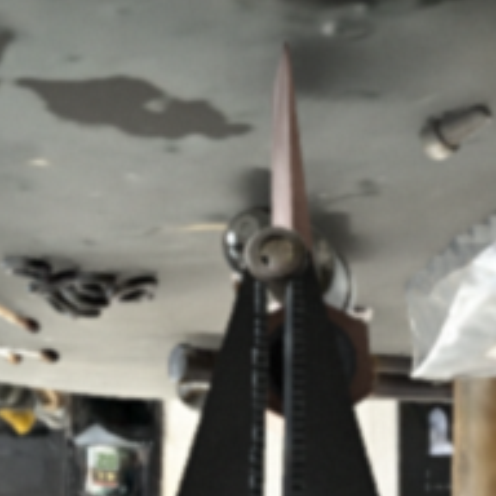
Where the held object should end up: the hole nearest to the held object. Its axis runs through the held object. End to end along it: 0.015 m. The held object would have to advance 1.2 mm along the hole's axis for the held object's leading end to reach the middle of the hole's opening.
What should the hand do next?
Swing the held object's back end 12° right and 4° toward the bottom of the picture, pivoting on its leading end. Shift the held object 2.6 mm right and 7.9 mm toward the bottom of the picture. Then push it straight in.
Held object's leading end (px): (287, 293)
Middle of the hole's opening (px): (309, 361)
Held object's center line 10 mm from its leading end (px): (280, 266)
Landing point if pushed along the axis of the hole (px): (285, 295)
